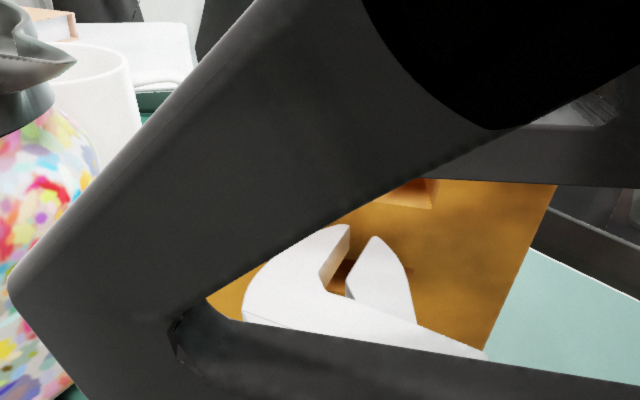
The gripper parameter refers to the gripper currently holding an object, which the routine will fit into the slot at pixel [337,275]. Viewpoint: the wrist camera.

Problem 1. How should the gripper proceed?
Swing the object's tail end 13° closer to the camera, pivoting on its leading end. Twist it 8° clockwise, as seen from its tail end. Shift the object 15.3 mm farther from the camera. Then push it straight in.
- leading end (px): [338, 235]
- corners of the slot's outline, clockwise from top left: [266, 247], [414, 268], [404, 301], [263, 281]
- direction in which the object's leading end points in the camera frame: [0.05, -0.69, 0.72]
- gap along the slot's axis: 2.4 mm
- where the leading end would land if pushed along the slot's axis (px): [338, 230]
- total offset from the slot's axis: 15.3 mm
